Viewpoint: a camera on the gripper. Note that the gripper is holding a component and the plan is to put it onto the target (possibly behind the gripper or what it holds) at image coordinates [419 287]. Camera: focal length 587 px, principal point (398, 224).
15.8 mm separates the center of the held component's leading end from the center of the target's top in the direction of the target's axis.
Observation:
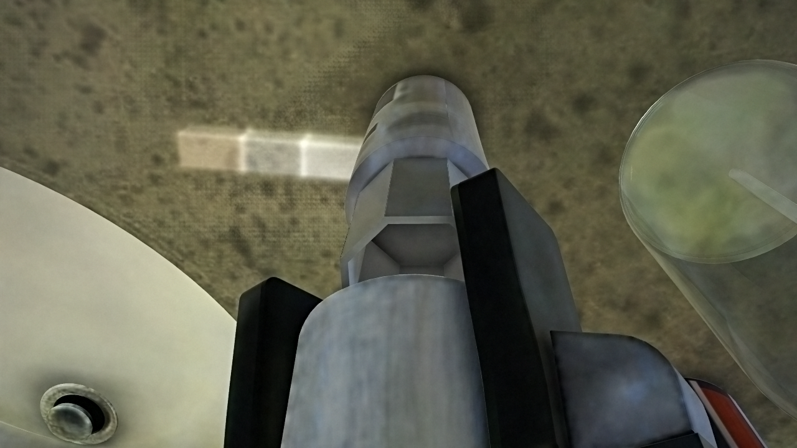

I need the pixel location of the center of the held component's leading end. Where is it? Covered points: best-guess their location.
(415, 340)
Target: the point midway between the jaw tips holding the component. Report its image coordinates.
(392, 257)
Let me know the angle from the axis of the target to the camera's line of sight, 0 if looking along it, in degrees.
30°
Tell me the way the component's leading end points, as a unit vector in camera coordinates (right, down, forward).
[0.05, -0.70, 0.71]
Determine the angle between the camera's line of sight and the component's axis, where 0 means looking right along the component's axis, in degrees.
56°
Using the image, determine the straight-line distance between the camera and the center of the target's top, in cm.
10.6 cm
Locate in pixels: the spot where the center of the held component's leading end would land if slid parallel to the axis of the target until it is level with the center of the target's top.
(416, 288)
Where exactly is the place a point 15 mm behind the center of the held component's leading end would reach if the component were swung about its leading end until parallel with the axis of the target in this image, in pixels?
(413, 407)
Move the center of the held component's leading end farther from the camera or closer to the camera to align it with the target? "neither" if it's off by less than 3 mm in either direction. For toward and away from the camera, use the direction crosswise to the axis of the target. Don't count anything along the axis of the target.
neither
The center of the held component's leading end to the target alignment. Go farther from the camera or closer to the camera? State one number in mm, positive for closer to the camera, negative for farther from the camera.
+0.2
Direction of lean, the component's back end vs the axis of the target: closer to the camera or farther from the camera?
Farther
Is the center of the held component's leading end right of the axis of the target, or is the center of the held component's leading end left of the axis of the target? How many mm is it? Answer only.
Left, 0.5 mm
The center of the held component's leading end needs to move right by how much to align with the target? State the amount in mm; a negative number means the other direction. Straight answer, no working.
+0.5
